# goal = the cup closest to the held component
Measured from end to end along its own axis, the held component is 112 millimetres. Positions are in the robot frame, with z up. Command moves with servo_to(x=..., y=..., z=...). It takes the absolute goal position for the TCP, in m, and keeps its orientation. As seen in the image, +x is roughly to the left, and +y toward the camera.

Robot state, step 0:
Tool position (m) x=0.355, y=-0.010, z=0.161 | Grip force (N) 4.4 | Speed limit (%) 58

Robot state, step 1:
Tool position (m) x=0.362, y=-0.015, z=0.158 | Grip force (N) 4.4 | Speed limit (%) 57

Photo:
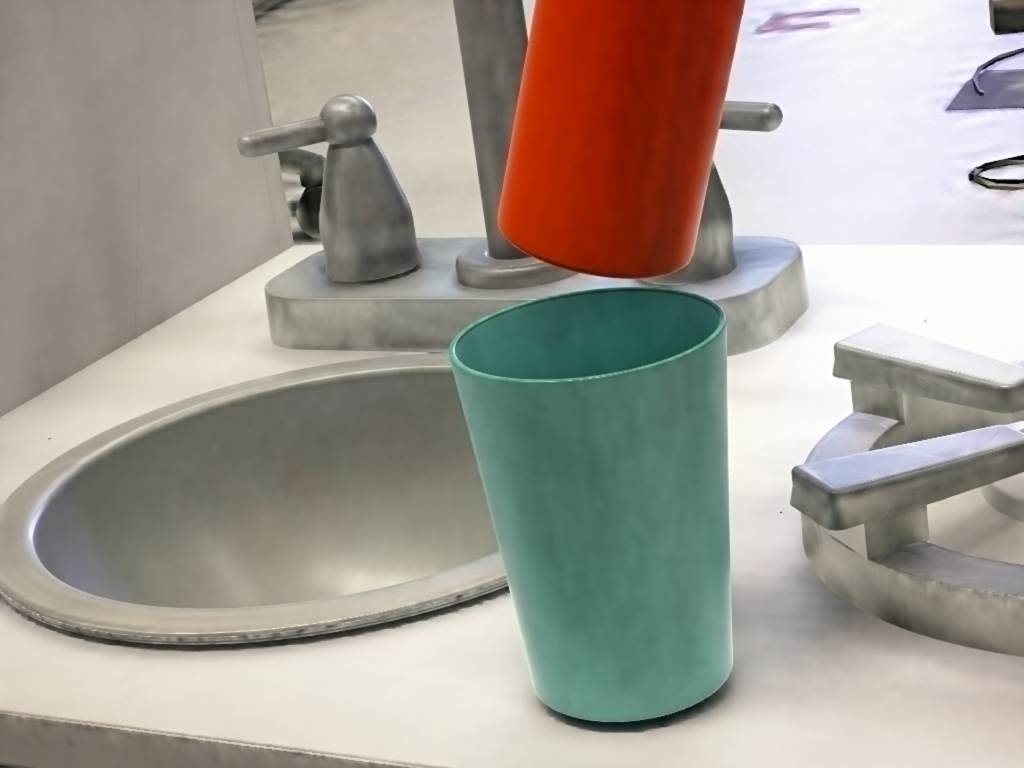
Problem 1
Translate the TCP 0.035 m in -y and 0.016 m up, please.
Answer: servo_to(x=0.362, y=-0.050, z=0.174)

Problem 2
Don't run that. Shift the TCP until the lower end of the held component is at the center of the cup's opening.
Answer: servo_to(x=0.367, y=-0.006, z=0.145)

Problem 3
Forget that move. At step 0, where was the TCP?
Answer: x=0.355, y=-0.010, z=0.161
